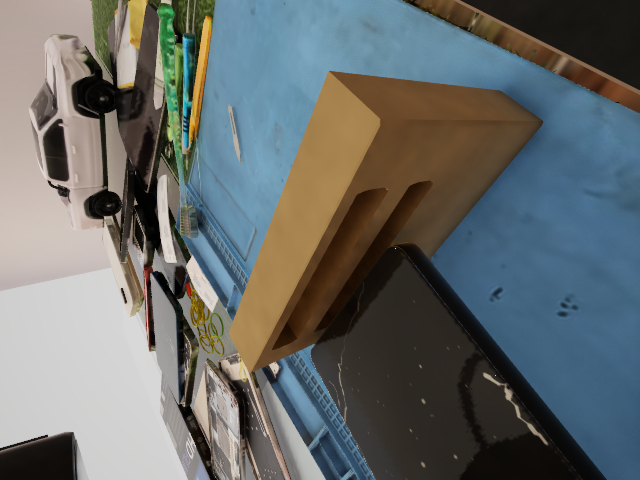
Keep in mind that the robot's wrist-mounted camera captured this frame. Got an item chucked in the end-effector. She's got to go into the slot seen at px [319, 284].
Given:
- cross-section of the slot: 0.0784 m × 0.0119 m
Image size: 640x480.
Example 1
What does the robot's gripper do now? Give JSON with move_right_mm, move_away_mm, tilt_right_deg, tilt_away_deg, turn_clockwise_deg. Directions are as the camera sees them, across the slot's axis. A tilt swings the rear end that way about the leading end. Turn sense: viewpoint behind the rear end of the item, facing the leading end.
{"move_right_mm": -4.7, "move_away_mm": -22.7, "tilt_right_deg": 3, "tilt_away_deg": 0, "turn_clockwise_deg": 1}
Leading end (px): [350, 302]
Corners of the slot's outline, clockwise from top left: [358, 191], [391, 186], [295, 340], [270, 351]
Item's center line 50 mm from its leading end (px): [436, 438]
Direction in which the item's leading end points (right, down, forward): [-0.49, -0.74, 0.46]
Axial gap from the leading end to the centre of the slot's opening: 3.9 mm
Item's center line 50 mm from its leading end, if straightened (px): [444, 432]
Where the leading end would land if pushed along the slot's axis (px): [344, 294]
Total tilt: 3 degrees
